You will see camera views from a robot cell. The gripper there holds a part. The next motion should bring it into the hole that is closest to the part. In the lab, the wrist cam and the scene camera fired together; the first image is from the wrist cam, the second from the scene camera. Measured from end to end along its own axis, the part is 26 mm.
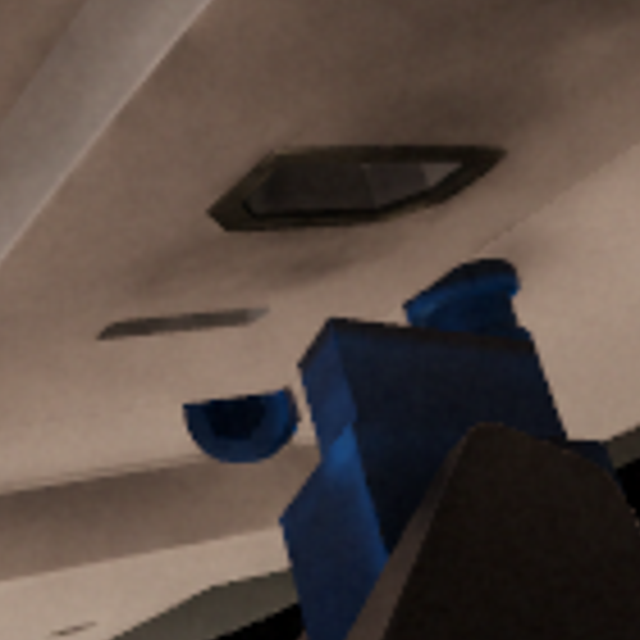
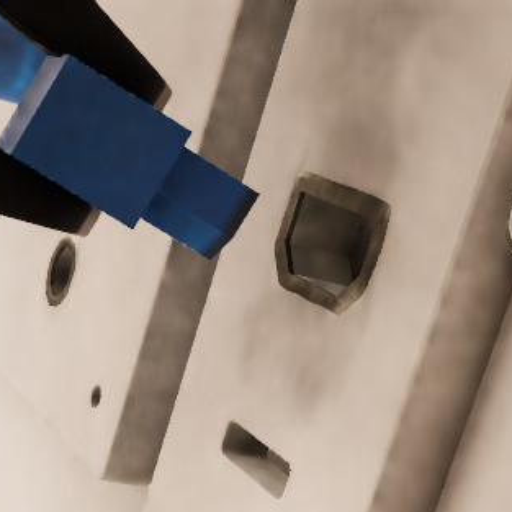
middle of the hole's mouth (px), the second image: [324, 245]
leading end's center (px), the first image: [407, 365]
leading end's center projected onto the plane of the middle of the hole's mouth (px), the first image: [354, 191]
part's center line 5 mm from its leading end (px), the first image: [424, 419]
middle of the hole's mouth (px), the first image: [350, 190]
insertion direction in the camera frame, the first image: [-0.30, -0.94, 0.15]
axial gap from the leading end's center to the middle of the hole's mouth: 15 mm
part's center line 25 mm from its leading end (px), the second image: [33, 104]

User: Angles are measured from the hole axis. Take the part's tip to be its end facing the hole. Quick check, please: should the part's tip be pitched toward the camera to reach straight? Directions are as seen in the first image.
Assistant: Yes

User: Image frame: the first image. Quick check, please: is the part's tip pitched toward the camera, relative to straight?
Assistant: No
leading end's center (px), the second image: [219, 220]

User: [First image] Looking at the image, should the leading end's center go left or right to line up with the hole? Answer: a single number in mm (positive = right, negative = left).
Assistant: 0
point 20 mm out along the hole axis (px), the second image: [176, 208]
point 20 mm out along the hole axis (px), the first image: [425, 434]
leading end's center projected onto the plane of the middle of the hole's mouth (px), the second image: [325, 246]
